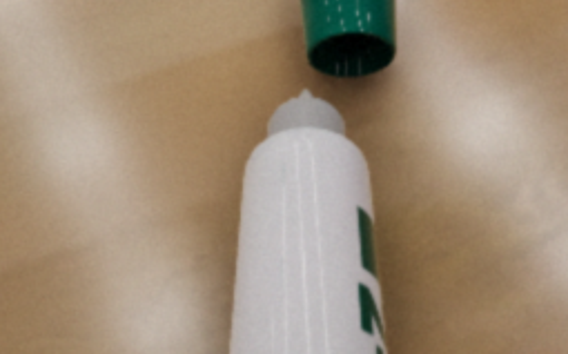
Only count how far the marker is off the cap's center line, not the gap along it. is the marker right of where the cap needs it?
no
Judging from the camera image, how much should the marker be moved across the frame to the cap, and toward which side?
7.7 mm toward the right
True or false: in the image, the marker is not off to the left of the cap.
False
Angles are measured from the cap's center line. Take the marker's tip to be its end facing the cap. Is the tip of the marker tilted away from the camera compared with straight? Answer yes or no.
yes
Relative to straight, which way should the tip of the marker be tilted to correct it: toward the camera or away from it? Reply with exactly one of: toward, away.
toward
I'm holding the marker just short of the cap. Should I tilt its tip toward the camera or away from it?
Toward the camera.
